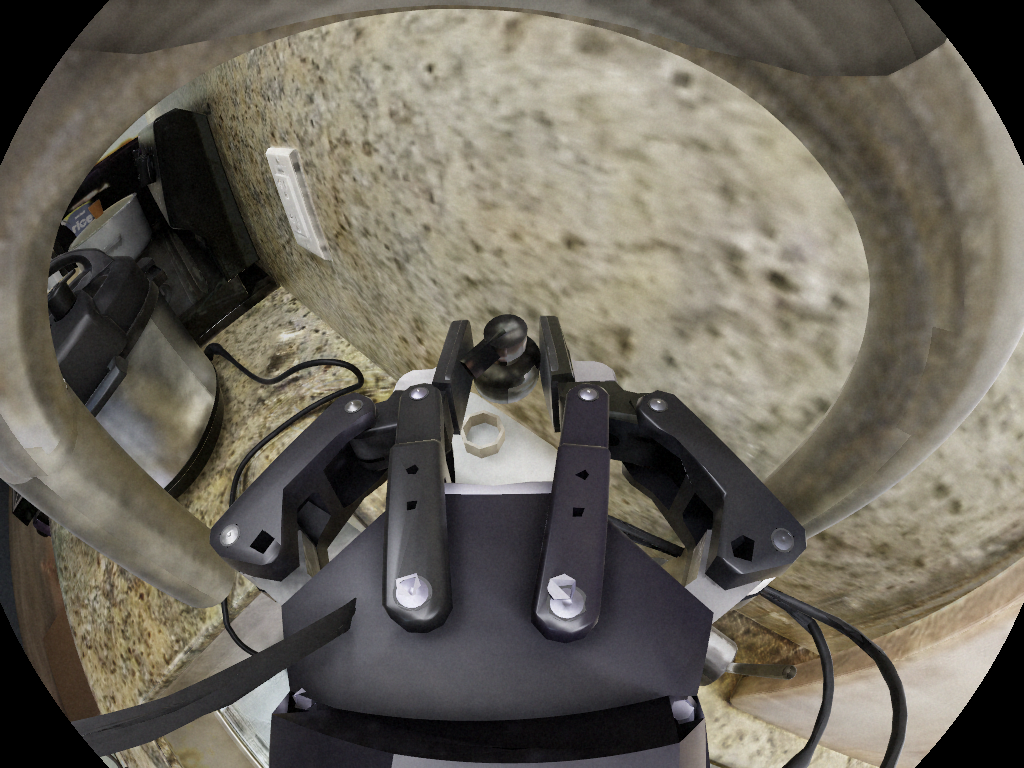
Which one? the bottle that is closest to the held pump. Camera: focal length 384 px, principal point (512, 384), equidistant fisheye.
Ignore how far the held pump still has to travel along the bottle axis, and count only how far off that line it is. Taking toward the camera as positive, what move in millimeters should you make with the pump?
6 mm
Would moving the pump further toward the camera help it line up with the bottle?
Yes
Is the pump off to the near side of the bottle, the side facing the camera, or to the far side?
far
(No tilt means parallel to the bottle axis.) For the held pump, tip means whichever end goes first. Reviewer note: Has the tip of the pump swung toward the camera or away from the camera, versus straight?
The tip has swung 10° away from the camera.
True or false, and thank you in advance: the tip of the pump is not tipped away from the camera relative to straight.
False
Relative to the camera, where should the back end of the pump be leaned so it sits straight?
Away from the camera
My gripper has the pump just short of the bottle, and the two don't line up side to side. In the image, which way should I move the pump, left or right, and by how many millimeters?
Left, 12 mm
